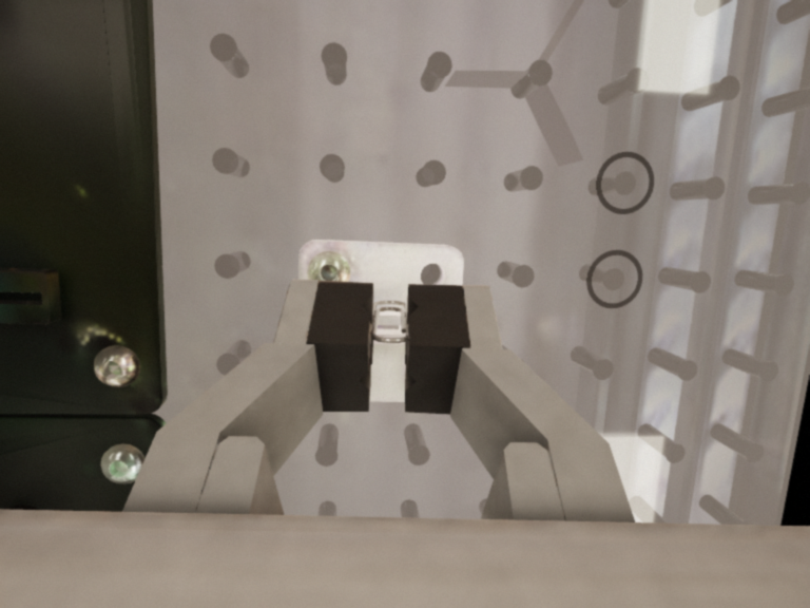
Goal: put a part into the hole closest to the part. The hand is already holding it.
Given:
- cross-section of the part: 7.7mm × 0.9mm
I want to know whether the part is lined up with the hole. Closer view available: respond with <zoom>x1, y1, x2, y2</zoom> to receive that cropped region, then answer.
<zoom>310, 230, 430, 350</zoom>
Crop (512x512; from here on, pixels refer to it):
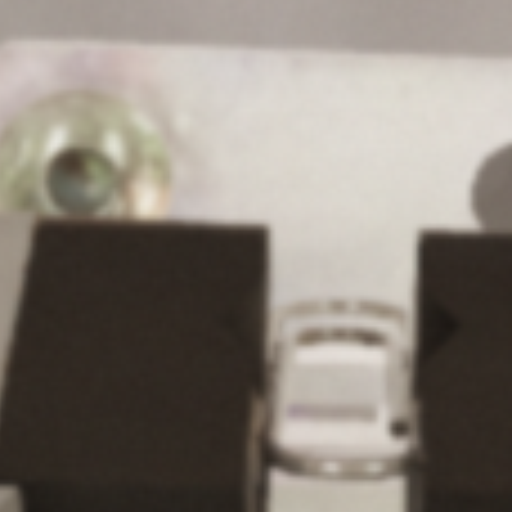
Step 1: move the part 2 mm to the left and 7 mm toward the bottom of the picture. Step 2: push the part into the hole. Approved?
Not yet. Tilt the part's back end 5° to the right, pivoting on its leading end. Then make that move, and push it straight in.
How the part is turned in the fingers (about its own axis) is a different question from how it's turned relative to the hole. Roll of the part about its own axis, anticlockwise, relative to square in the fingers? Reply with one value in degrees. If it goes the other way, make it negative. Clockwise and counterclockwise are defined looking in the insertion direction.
1
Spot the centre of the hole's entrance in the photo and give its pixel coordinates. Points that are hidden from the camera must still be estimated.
(302, 425)
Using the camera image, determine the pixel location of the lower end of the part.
(343, 305)
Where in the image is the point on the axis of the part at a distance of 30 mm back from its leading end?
(335, 442)
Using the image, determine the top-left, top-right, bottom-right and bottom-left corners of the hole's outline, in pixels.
(214, 403), (390, 406), (389, 447), (213, 443)
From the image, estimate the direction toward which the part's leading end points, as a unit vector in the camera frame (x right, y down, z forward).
[-0.02, -0.18, 0.98]
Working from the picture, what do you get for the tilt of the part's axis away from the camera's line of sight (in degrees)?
10°
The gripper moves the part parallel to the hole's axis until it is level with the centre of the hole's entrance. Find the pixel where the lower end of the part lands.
(338, 296)
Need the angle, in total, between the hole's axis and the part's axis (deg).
5°
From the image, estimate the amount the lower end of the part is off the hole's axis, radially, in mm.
7 mm
